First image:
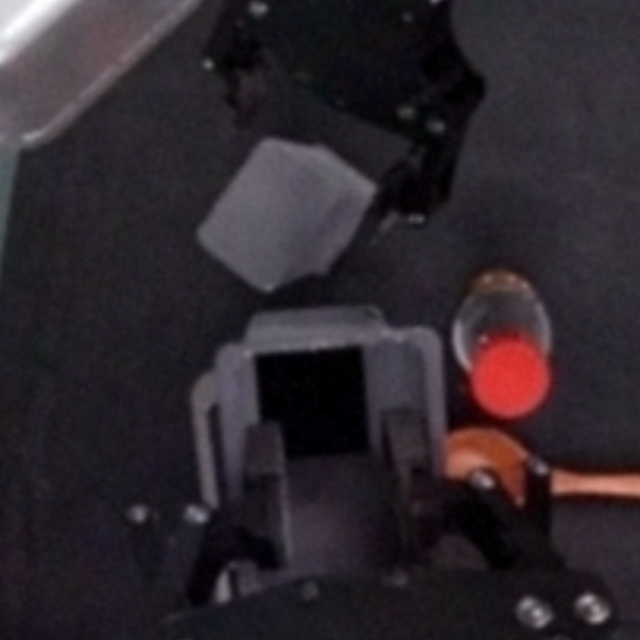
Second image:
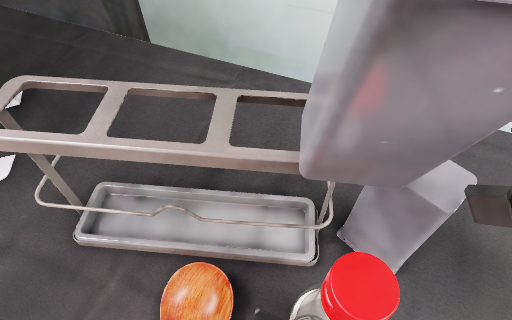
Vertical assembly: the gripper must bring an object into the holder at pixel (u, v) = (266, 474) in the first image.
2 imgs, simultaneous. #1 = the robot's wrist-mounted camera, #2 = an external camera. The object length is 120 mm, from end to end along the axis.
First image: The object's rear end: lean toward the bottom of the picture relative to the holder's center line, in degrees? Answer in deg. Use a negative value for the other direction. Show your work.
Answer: Leading end at (310, 384)
50 mm back along its center line: (318, 411)
If it were straight, that would be at (277, 422)
The difference has a component of 12.3 px toward the top of the picture
At about 2.97 px/mm, that's 12.3 / 2.97 = 4.1 mm
Its rear end leans asin(4.1 / 50) = 5° that way, so its leading end points toward the bottom of the picture
Final answer: -5

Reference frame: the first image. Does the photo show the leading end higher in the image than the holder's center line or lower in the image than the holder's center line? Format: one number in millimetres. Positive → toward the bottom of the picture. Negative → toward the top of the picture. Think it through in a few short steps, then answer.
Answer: Leading end at (310, 384), holder at (266, 474)
Gap along the axis ≈ 7.7 mm
Pushed straight in, it lands at (314, 379)
Its miss has a component of 97.9 px toward the top of the picture
Scale that way ≈ 2.36 px/mm
Offset = 97.9 / 2.36 = 41.5 mm
Final answer: -41.5

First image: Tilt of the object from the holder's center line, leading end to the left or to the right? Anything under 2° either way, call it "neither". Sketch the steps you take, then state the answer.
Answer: Leading end at (310, 384)
50 mm back along its center line: (318, 411)
If it were straight, that would be at (277, 422)
The difference has a component of 40.2 px to the right
At about 3.09 px/mm, that's 40.2 / 3.09 = 13.0 mm
Its rear end leans asin(13.0 / 50) = 15° that way, so its leading end points to the left
Final answer: Left
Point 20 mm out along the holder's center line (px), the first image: (252, 492)
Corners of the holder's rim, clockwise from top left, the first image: (204, 402), (314, 401), (327, 542), (221, 539)
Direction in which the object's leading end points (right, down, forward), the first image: [-0.07, 0.11, 0.99]
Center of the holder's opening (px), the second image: (281, 122)
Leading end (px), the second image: (352, 147)
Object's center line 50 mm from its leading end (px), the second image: (390, 97)
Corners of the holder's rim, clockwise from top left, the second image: (237, 94), (330, 100), (333, 154), (227, 146)
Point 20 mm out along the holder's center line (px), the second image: (284, 97)
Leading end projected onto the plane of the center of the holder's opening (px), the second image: (349, 156)
